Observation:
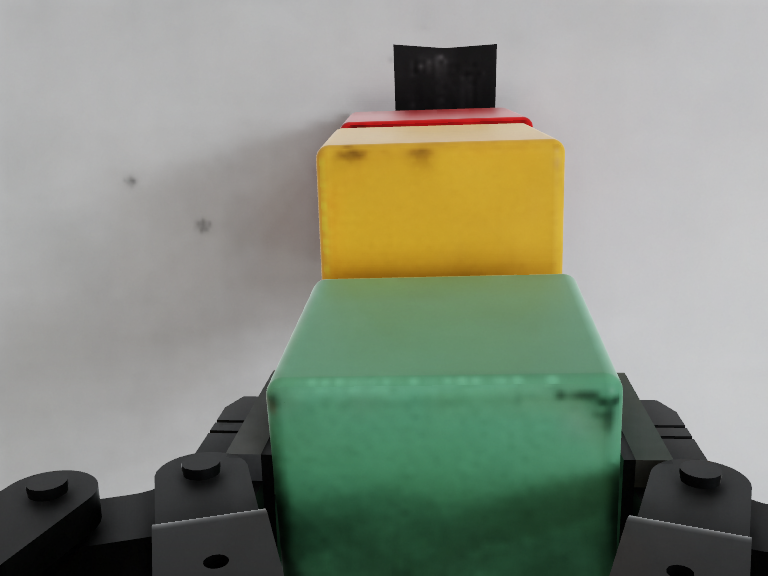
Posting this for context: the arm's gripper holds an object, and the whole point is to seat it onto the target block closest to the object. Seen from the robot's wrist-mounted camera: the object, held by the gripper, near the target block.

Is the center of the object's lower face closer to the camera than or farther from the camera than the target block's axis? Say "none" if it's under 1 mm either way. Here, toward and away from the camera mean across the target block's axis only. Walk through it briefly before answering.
Leading end at (446, 392), target block at (442, 266)
Gap along the axis ≈ 9.2 mm
Pushed straight on, it lands at (444, 376)
Its miss has a component of 108.0 px farther from the camera
Scale that way ≈ 4.88 px/mm
Offset = 108.0 / 4.88 = 22.1 mm
So: farther
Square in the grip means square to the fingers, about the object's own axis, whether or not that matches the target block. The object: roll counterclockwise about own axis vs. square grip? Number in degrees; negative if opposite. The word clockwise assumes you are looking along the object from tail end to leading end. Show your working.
Across its leading end, its midline runs from (323, 394) to (572, 391)
Square in the fingers, that would run from (323, 391) to (571, 393)
So it's rolled about 1° counterclockwise
So: 1
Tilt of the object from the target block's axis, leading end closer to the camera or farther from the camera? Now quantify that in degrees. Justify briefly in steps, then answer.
Leading end at (446, 392)
30 mm back along its center line: (445, 474)
If it were straight, that would be at (456, 462)
The difference has a component of 9.9 px farther from the camera
At about 5.86 px/mm, that's 9.9 / 5.86 = 1.7 mm
Its tail end leans asin(1.7 / 30) = 3° that way, so its leading end points closer to the camera
So: closer, 3°
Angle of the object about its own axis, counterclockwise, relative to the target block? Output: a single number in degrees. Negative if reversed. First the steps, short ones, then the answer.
Across its leading end, its midline runs from (323, 394) to (572, 391)
Matched to the target block, that would run from (323, 392) to (571, 392)
So it's rolled about 1° counterclockwise
So: 1
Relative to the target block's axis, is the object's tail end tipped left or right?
left
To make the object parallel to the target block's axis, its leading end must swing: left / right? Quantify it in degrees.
left, 4°
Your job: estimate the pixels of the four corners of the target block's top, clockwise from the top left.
(316, 148), (565, 141), (560, 377), (327, 383)
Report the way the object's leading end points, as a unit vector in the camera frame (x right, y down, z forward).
[0.07, -0.31, 0.95]
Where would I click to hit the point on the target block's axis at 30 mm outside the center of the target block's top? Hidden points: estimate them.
(451, 309)
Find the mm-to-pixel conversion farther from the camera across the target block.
5.0
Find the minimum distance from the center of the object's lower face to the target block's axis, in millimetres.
22.4 mm
